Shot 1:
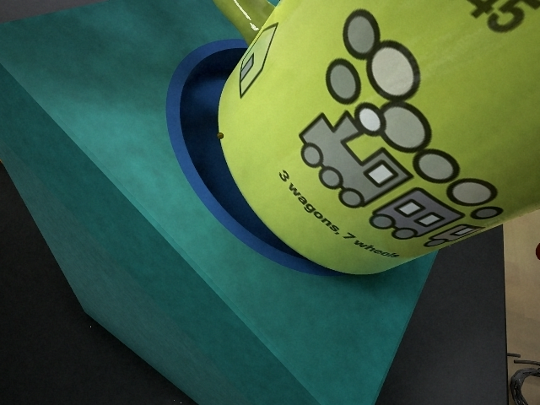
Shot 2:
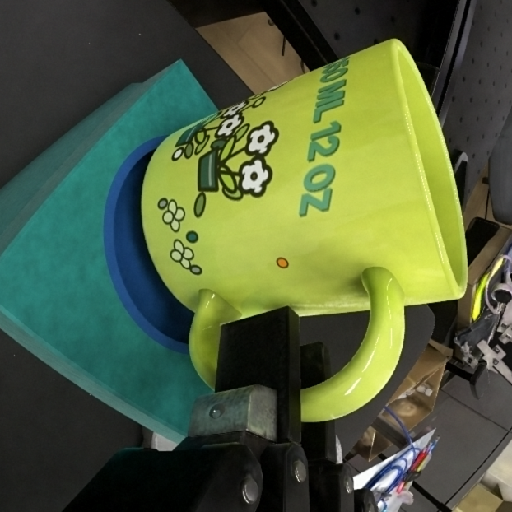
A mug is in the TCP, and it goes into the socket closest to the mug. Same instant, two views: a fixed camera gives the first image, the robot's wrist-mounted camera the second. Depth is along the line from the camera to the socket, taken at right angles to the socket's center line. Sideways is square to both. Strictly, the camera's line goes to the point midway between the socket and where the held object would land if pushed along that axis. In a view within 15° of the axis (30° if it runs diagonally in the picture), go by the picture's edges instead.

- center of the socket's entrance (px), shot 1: (299, 145)
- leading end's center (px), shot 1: (327, 157)
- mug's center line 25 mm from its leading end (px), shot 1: (379, 114)
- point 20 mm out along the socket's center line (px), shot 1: (335, 109)
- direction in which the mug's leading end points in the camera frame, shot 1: [-0.52, 0.42, 0.74]
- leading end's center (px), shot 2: (214, 222)
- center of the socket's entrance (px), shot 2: (199, 241)
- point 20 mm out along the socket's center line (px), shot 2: (235, 234)
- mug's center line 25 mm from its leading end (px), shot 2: (262, 210)
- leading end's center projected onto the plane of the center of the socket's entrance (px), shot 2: (206, 224)
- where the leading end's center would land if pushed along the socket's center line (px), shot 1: (319, 164)
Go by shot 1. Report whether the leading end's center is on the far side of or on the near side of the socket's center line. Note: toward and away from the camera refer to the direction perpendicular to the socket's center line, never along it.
far side
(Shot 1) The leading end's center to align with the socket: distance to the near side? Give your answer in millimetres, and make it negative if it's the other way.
0.8
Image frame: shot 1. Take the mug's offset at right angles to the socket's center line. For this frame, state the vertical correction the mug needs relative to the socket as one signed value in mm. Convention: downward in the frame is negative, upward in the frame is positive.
+9.8 mm
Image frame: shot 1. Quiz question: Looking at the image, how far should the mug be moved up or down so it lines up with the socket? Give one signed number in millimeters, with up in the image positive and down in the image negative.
+9.8 mm
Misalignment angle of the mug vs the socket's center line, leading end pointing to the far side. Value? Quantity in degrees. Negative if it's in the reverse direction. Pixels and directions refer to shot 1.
1
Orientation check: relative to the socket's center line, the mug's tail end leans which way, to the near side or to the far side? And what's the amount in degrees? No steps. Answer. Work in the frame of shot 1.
1 degree to the near side
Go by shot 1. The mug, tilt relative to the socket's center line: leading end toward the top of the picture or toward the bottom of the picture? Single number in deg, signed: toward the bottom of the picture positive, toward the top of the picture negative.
-2
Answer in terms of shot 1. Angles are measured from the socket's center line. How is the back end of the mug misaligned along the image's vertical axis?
Tilted down
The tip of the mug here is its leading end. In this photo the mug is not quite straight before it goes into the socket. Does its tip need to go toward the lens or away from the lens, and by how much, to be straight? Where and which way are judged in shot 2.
Away from the lens, 2°
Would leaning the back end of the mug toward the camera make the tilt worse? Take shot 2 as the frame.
No
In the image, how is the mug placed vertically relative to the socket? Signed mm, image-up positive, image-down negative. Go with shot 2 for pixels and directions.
+6.8 mm
